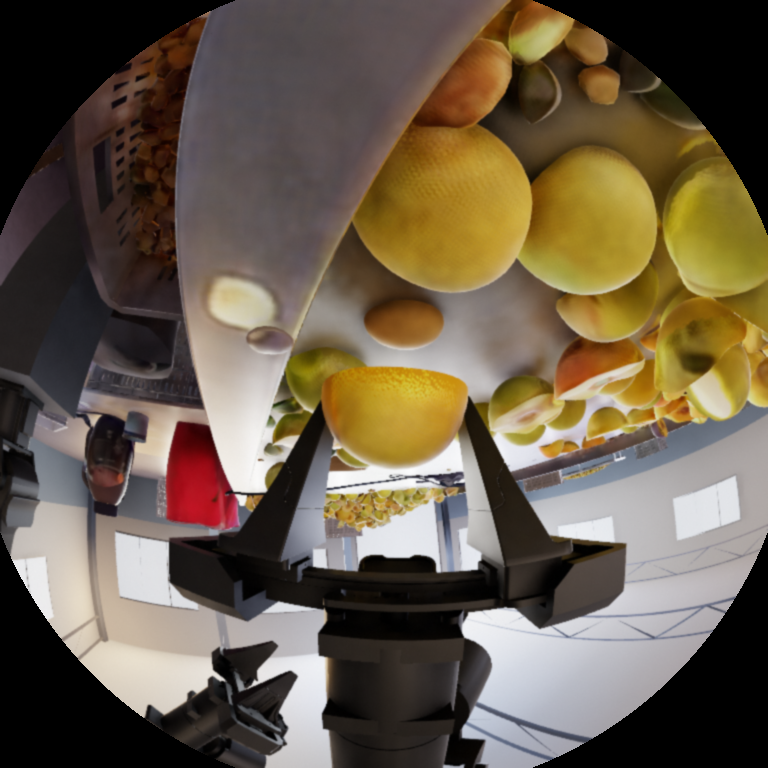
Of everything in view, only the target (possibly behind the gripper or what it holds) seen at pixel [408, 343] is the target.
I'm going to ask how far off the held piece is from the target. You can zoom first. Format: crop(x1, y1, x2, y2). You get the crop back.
crop(280, 270, 510, 500)
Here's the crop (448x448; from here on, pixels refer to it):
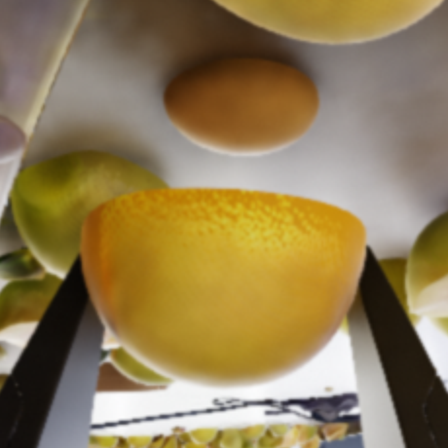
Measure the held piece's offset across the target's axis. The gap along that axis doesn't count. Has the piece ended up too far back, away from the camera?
Yes
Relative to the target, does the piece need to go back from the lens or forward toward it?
Forward toward the lens, 9.0 mm.
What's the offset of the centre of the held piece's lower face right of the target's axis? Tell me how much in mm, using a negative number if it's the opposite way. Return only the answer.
-8.4
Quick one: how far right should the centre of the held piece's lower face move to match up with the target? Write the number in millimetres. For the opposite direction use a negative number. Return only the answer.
+8.4
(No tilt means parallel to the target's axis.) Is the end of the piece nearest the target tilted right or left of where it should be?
right
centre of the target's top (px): [249, 143]
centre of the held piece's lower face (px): [225, 243]
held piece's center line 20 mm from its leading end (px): [223, 328]
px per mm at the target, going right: 4.3
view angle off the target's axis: 57 deg
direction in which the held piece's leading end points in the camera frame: [0.04, -0.91, 0.41]
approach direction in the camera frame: [-0.08, -0.90, 0.43]
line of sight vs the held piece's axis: 68 deg
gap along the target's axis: 20.5 mm
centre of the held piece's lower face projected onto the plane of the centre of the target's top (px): [217, 167]
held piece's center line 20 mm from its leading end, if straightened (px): [234, 327]
